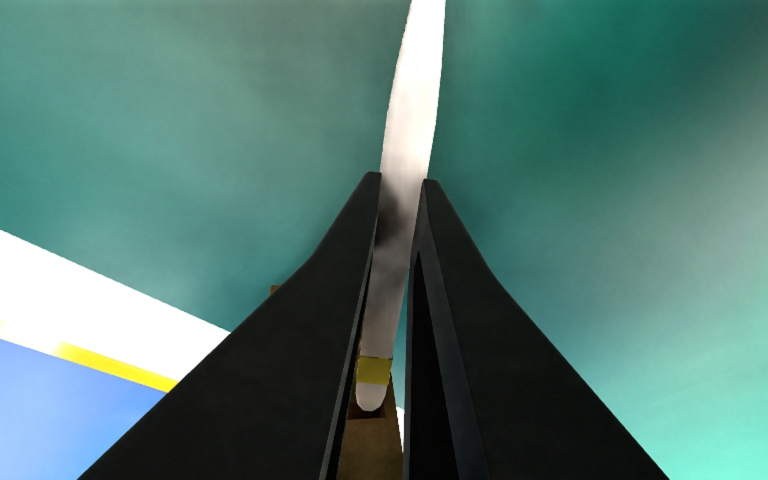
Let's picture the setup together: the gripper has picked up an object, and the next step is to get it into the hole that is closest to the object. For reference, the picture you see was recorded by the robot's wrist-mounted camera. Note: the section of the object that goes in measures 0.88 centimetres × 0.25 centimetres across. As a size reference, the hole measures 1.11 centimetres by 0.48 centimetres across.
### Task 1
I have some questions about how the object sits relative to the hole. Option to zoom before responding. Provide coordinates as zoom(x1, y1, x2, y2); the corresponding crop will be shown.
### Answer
zoom(300, 320, 430, 450)
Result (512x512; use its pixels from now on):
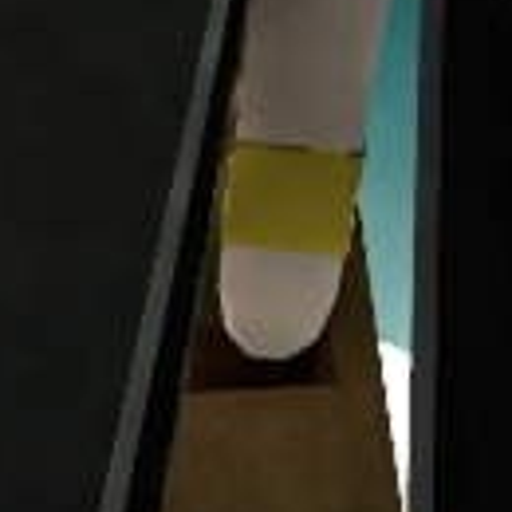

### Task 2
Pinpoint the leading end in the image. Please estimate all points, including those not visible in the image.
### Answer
(269, 346)

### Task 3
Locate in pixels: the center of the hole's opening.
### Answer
(255, 356)

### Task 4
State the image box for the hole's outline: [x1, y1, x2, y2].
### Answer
[176, 320, 335, 393]

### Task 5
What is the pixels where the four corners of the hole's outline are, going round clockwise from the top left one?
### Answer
(176, 328), (328, 320), (335, 384), (179, 393)

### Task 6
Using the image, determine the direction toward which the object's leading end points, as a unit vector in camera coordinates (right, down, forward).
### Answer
[-0.11, 0.90, 0.42]

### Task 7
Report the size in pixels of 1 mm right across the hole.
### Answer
14.0

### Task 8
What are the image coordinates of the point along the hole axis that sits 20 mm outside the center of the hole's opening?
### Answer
(284, 202)

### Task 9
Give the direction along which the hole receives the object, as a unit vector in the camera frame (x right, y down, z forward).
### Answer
[-0.12, 0.76, 0.64]

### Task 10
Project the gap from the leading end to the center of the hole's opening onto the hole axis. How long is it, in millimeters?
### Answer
1 mm

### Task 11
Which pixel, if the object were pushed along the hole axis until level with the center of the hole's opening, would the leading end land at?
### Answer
(267, 356)

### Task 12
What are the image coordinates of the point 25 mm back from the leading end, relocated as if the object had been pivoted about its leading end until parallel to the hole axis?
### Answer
(309, 144)

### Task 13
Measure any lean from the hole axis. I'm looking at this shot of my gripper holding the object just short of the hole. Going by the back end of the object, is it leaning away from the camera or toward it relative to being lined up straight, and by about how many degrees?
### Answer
Away from the camera, 15°

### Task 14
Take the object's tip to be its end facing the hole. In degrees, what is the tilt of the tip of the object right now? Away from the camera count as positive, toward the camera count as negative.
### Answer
-15°

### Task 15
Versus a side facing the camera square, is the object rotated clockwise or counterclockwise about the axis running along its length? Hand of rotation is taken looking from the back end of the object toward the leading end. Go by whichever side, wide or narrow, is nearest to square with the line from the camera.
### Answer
counterclockwise

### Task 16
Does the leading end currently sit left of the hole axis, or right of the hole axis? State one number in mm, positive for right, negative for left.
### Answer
1

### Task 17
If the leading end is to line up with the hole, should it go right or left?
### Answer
left

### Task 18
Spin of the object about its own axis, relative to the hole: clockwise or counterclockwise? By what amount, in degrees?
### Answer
clockwise, 9°
